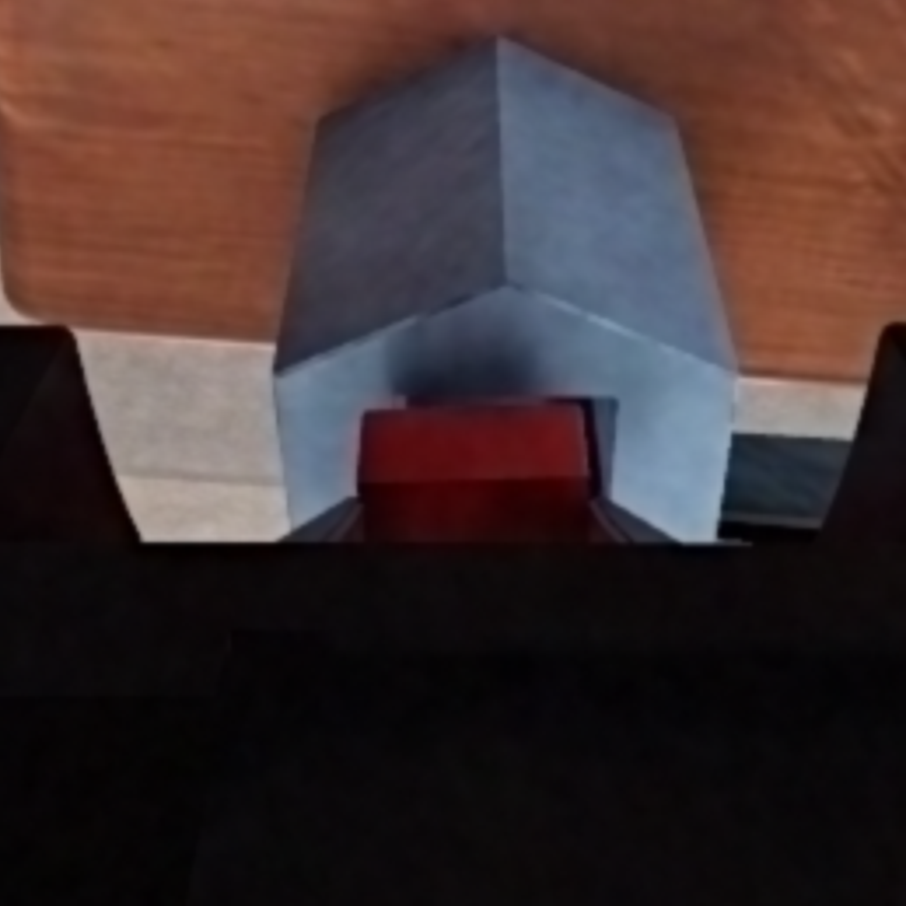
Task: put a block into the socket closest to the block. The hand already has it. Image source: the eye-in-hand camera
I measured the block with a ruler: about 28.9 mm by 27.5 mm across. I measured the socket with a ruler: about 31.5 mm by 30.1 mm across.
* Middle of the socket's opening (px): (503, 466)
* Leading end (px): (476, 470)
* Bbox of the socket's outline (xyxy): [391, 396, 618, 531]
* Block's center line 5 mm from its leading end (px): (476, 507)
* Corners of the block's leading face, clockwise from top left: (361, 407), (581, 399), (583, 530), (380, 536)
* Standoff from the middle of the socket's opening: 6 mm
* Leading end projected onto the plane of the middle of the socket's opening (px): (476, 430)
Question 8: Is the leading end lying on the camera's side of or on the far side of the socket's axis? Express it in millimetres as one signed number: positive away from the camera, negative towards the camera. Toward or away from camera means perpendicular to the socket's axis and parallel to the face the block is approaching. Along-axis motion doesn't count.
-8
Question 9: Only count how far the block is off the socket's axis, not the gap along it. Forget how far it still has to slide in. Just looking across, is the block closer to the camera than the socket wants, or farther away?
closer
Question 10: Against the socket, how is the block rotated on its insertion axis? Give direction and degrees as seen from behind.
Anticlockwise 3°
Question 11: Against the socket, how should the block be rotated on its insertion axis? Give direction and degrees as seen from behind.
Clockwise 3°
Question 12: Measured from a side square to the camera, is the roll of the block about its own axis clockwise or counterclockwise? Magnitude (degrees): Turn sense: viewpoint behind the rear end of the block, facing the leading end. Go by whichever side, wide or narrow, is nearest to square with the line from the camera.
3° counterclockwise
